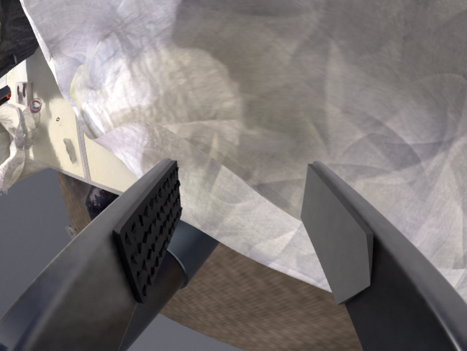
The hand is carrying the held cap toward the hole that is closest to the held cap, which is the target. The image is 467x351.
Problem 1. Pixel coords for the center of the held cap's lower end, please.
(10, 92)
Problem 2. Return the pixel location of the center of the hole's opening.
(18, 90)
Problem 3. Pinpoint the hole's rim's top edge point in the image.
(18, 85)
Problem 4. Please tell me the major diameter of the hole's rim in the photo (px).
11 px
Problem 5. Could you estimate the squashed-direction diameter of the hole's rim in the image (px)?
2 px
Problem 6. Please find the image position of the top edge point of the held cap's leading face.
(9, 86)
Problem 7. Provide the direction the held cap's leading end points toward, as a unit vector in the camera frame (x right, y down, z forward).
[0.41, -0.42, 0.81]
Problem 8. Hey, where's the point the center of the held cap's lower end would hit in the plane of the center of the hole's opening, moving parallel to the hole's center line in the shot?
(18, 90)
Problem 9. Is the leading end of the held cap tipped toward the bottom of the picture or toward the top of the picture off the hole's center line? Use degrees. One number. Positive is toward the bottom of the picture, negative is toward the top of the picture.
-5.5
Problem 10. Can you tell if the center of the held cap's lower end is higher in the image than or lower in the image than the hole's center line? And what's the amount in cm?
Hard to tell from this view: probably between 0.60 cm higher and 0.60 cm lower. I'd look again from closer, or from another side.
